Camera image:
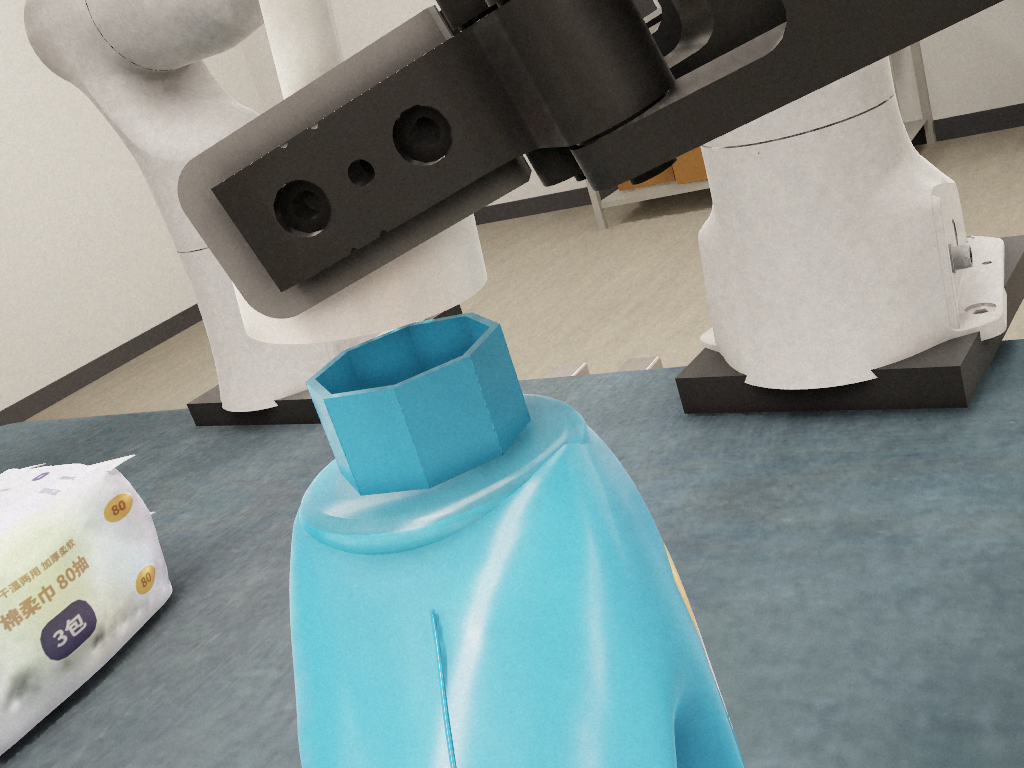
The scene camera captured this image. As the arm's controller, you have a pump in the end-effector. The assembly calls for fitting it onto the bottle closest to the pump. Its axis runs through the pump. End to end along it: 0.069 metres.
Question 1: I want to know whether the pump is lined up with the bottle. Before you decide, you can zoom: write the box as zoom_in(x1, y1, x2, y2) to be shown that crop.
zoom_in(110, 0, 660, 550)
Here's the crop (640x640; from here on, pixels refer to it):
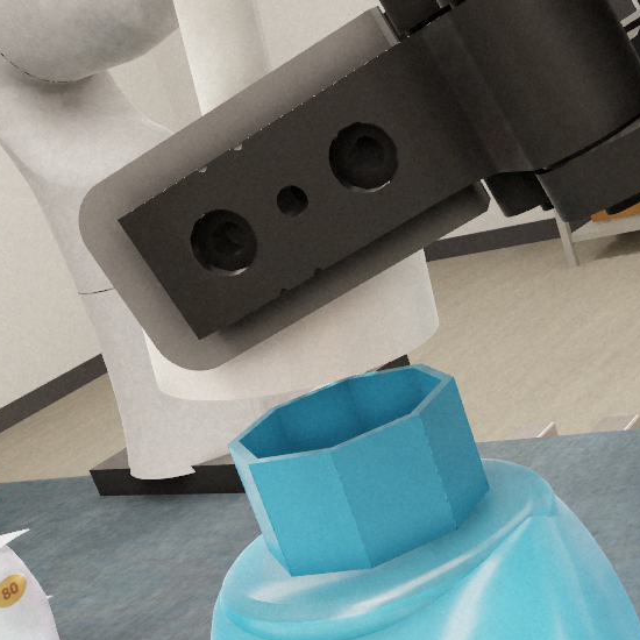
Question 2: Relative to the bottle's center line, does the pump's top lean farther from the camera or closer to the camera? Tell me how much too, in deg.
Closer, 2°
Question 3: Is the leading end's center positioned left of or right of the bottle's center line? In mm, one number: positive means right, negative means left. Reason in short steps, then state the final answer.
Leading end at (299, 349), bottle at (339, 410)
Gap along the axis ≈ 9.0 mm
Pushed straight on, it lands at (323, 414)
Its miss has a component of 16.9 px left
Scale that way ≈ 7.93 px/mm
Offset = 16.9 / 7.93 = 2.1 mm
So: -2.1
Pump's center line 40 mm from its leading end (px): (218, 16)
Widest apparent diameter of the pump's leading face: 288 px
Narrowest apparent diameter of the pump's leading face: 72 px
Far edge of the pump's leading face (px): (289, 318)
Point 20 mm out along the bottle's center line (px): (285, 261)
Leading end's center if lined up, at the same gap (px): (316, 345)
